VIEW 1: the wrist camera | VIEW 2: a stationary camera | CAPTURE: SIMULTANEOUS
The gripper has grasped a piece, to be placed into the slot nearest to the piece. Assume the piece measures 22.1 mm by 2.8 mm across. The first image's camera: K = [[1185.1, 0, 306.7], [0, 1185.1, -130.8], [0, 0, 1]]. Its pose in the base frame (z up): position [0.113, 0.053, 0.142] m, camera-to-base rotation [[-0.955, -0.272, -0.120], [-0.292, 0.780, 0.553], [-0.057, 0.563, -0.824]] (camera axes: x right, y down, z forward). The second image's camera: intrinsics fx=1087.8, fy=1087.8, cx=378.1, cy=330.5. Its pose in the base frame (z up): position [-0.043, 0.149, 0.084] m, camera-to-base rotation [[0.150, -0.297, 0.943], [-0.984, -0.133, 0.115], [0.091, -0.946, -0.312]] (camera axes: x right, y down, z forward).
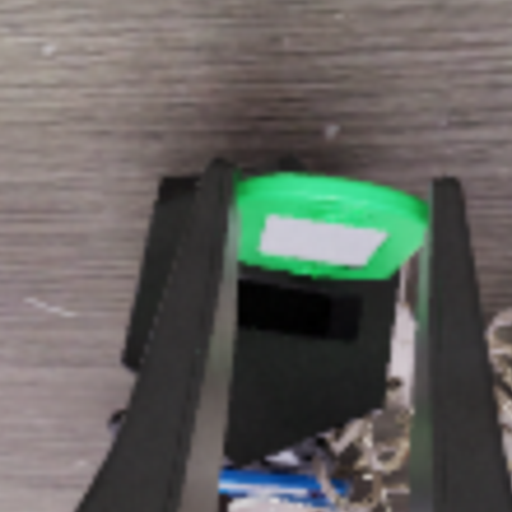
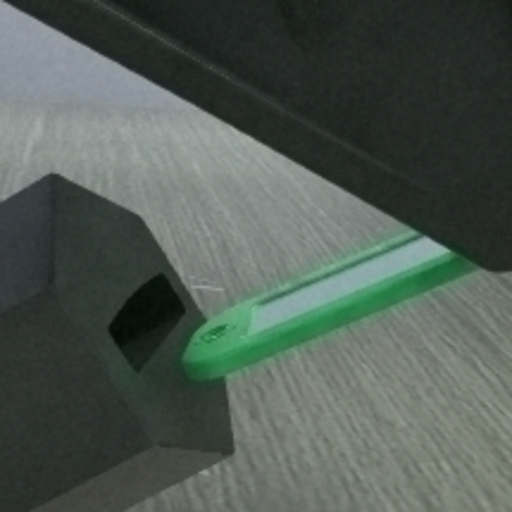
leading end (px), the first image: [305, 265]
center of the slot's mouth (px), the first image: [267, 304]
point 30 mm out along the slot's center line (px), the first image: [291, 305]
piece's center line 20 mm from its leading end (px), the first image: [318, 240]
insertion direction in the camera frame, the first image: [-0.13, 0.34, 0.93]
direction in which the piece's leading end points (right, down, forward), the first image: [-0.08, 0.45, 0.89]
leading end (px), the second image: [189, 354]
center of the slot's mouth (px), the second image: [149, 316]
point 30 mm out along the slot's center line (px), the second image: [355, 203]
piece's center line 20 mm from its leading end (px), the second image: [338, 292]
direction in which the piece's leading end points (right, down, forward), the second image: [-0.92, 0.38, 0.10]
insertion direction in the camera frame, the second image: [-0.87, 0.45, 0.19]
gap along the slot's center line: 3.3 mm
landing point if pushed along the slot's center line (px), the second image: [167, 366]
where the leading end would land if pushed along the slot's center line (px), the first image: [302, 265]
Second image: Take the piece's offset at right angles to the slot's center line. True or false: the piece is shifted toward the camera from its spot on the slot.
True
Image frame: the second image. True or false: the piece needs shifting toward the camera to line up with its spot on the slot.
False
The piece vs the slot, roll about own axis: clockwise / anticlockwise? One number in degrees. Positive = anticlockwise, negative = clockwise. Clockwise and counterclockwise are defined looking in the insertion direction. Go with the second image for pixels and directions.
1.6
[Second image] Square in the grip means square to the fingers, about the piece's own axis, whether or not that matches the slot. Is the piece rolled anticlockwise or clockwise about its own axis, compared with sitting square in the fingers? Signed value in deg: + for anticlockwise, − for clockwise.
-2.1
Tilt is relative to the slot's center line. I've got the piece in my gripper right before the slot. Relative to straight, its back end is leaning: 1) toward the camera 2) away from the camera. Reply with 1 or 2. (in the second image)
2
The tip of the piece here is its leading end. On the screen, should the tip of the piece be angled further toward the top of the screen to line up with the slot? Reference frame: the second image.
No
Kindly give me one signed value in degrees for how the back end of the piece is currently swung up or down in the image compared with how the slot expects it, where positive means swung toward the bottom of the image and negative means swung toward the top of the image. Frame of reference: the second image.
+5.5°
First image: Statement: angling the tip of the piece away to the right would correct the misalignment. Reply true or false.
false
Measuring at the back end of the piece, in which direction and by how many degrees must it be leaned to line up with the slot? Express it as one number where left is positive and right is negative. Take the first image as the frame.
-2.6°
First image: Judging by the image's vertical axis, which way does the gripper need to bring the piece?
Down
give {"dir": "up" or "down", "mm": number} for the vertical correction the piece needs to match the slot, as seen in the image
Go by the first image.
{"dir": "down", "mm": 5.2}
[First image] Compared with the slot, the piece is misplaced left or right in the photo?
Right
